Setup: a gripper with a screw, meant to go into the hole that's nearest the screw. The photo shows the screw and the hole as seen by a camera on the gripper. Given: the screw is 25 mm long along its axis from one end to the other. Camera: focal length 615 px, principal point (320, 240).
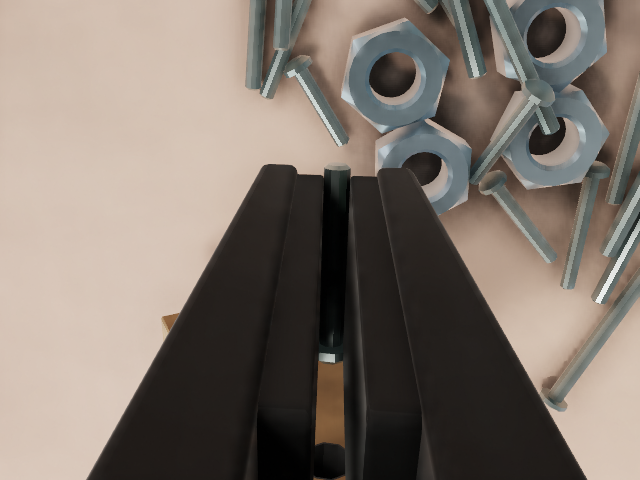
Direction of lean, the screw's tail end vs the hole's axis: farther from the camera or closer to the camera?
Farther
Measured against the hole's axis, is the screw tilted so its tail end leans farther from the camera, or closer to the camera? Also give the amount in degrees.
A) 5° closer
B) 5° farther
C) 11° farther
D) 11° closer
B
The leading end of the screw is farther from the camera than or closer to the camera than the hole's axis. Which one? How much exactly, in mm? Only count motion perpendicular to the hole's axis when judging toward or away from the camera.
3.8 mm closer
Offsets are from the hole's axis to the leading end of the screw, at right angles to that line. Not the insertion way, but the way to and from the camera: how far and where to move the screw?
3.8 mm farther from the camera
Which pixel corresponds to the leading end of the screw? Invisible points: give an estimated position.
(330, 359)
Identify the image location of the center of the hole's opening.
(327, 460)
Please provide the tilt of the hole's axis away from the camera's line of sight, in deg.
47
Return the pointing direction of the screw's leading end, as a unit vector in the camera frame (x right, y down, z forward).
[-0.03, 0.95, 0.32]
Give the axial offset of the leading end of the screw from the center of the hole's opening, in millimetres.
20.0
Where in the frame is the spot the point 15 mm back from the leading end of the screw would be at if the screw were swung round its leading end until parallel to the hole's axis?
(333, 250)
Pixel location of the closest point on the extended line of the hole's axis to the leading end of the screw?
(330, 342)
